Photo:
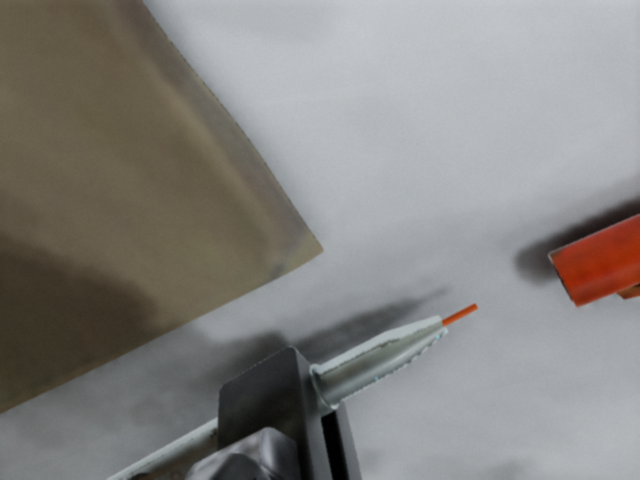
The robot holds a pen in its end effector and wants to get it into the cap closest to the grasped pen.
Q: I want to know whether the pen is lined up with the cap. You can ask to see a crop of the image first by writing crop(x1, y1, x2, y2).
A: crop(310, 130, 640, 460)
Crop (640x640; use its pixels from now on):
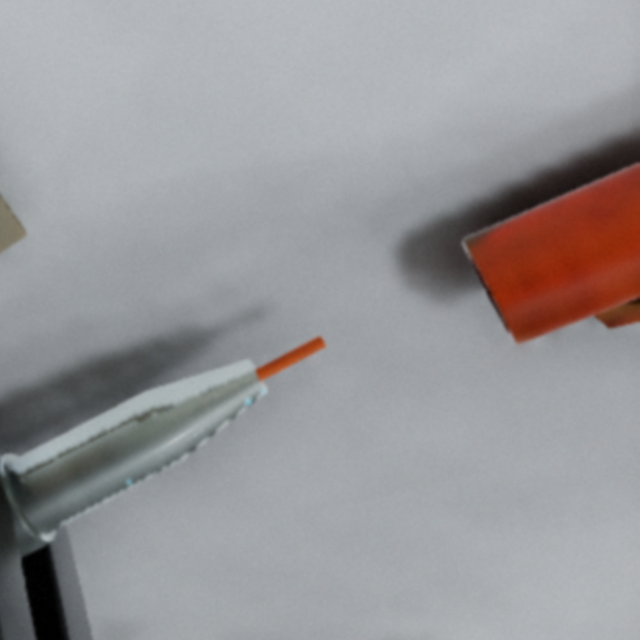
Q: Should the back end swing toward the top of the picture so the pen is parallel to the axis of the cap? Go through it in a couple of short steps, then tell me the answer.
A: Leading end at (323, 340)
30 mm back along its center line: (88, 465)
If it were straight, that would be at (83, 441)
The difference has a component of 24.5 px toward the bottom of the picture
At about 8.85 px/mm, that's 24.5 / 8.85 = 2.8 mm
Its back end leans asin(2.8 / 30) = 5° that way, so its leading end points toward the top of the picture
Answer: Yes
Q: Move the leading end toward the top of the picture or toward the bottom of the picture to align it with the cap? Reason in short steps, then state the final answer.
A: Leading end at (323, 340), cap at (488, 291)
Gap along the axis ≈ 17.3 mm
Pushed straight in, it lands at (480, 274)
Its miss has a component of 18.9 px toward the top of the picture
Scale that way ≈ 9.83 px/mm
Offset = 18.9 / 9.83 = 1.9 mm
Answer: Down
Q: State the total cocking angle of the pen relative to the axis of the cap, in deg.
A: 7 degrees
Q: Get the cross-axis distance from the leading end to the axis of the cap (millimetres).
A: 4.5 mm
